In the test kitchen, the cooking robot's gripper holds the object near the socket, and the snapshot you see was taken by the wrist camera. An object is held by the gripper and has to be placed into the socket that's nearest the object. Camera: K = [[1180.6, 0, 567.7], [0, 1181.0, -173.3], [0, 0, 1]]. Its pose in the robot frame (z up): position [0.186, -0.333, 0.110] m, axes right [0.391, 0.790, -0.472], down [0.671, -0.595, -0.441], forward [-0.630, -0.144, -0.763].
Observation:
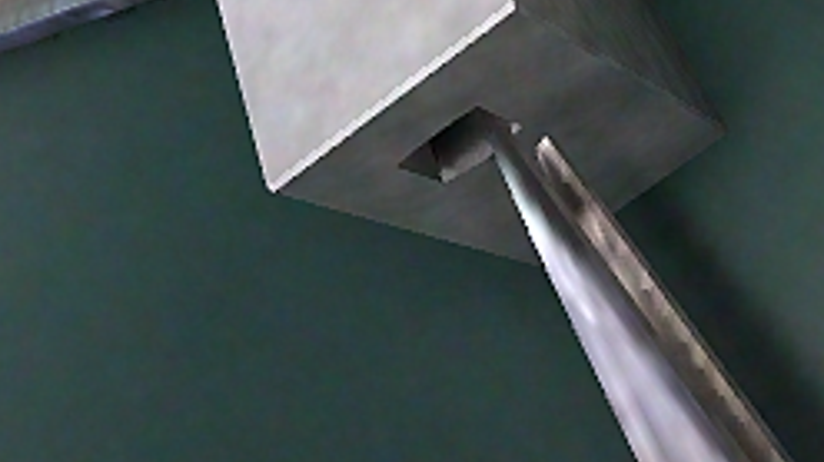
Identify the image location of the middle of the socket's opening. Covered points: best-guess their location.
(461,146)
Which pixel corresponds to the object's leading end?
(521,137)
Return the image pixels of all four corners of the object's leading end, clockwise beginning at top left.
(499,123), (555,136), (542,151), (485,139)
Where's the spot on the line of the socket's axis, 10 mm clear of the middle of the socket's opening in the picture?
(505,256)
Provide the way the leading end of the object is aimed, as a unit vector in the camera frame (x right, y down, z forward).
[-0.47, -0.56, 0.68]
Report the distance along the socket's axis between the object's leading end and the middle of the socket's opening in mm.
1.9 mm
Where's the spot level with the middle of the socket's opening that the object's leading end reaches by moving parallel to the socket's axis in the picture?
(513,119)
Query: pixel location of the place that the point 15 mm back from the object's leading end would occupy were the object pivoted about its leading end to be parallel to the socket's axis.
(596,309)
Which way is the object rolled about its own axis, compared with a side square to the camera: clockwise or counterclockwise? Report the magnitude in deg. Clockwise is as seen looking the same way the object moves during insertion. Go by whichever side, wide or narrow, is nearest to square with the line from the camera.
29° counterclockwise
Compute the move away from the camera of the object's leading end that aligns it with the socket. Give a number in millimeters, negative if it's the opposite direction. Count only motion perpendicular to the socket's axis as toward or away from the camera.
+0.7
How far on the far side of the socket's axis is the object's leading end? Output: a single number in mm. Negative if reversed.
-0.7
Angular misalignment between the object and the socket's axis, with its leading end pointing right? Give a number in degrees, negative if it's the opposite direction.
-6
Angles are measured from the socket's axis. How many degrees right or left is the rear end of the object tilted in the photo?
6° right.
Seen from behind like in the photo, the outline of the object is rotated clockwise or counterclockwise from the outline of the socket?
counterclockwise
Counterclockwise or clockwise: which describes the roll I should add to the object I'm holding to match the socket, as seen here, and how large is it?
Clockwise, 10°.
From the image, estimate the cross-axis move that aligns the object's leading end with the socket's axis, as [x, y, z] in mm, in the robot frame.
[0.0, -4.6, 1.2]
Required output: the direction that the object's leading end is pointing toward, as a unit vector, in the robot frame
[-0.99, -0.13, -0.05]
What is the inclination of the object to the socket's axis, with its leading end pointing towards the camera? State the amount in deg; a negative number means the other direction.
-5
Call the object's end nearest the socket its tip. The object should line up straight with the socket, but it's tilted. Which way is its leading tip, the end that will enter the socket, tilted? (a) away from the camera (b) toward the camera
a
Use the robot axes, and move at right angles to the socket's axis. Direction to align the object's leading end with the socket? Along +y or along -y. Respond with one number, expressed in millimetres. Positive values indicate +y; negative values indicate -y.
-4.6
